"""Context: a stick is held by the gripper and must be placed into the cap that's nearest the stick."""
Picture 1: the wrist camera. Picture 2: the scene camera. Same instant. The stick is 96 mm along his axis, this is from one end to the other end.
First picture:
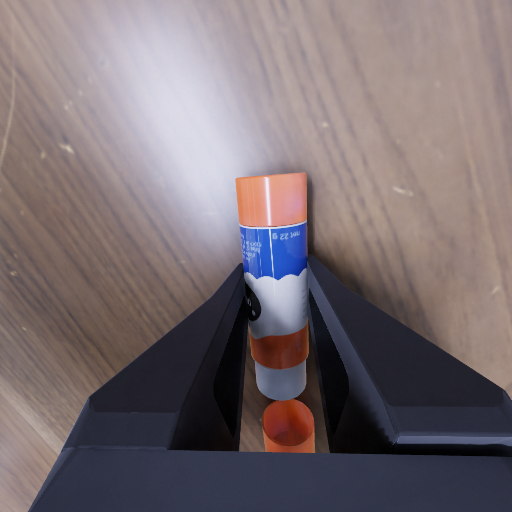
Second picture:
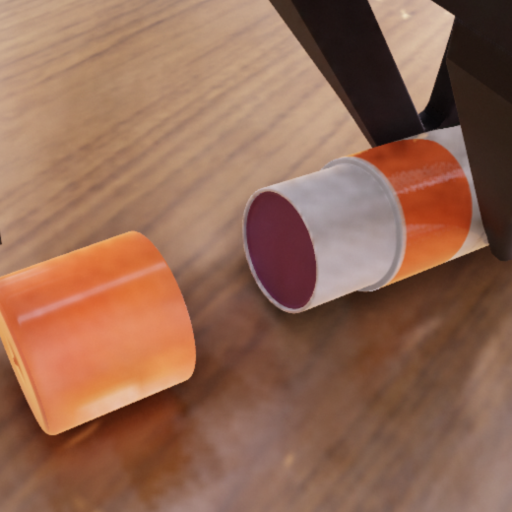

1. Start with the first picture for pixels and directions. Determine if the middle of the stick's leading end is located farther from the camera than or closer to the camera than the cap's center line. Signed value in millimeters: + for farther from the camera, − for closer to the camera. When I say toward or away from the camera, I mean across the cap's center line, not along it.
-0.2

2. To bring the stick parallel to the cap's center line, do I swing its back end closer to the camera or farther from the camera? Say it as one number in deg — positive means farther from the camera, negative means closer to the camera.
-0.5

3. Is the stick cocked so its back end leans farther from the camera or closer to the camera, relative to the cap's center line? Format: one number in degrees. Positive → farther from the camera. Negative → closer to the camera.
0.5

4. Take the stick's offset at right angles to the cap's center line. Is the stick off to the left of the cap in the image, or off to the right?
It's off to the left.

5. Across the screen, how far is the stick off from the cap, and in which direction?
1.7 mm to the left

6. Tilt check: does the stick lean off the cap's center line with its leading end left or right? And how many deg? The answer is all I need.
1.3 degrees left

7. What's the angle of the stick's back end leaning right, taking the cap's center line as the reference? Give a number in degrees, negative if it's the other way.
1.3
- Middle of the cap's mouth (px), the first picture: (287, 419)
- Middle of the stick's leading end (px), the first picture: (281, 379)
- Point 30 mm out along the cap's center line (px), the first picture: (284, 373)
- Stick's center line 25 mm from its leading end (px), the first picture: (278, 336)
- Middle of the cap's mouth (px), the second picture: (156, 307)
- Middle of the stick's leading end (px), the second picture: (276, 252)
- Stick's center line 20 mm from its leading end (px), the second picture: (359, 223)
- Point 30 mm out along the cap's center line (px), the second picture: (295, 254)
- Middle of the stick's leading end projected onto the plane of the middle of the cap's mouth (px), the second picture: (151, 299)
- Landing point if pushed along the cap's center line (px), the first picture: (284, 420)
